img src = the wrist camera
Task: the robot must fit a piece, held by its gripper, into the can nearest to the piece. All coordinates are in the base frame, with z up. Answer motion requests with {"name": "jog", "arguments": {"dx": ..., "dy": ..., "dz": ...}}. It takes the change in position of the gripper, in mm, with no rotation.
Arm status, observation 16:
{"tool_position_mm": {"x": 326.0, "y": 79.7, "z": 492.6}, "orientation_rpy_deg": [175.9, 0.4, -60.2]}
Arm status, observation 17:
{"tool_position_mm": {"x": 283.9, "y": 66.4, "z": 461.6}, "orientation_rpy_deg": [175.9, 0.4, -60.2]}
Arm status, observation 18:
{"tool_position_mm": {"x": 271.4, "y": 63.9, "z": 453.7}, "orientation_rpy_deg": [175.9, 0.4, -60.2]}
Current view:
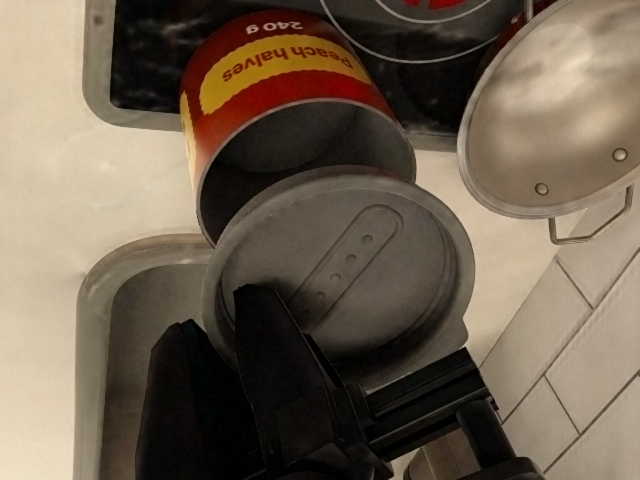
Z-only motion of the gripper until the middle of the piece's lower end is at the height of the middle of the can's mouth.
{"name": "jog", "arguments": {"dx": 0.0, "dy": 0.0, "dz": -33.8}}
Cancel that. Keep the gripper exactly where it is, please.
{"name": "jog", "arguments": {"dx": 0.0, "dy": 0.0, "dz": 0.0}}
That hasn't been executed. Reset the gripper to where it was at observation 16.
{"name": "jog", "arguments": {"dx": 54.6, "dy": 15.8, "dz": 38.9}}
